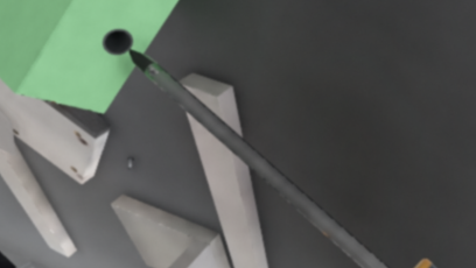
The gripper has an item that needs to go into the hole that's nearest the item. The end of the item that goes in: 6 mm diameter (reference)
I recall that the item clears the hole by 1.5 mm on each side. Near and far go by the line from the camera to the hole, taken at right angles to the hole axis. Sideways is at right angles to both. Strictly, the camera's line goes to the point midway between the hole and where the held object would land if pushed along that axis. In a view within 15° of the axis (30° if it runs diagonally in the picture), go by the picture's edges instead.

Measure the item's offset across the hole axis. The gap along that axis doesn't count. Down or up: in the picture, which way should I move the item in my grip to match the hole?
down

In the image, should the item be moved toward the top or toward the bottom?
Bottom

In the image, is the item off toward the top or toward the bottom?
Top

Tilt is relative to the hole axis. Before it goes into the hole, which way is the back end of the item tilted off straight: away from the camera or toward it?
The back end is tilted 4° away from the camera.
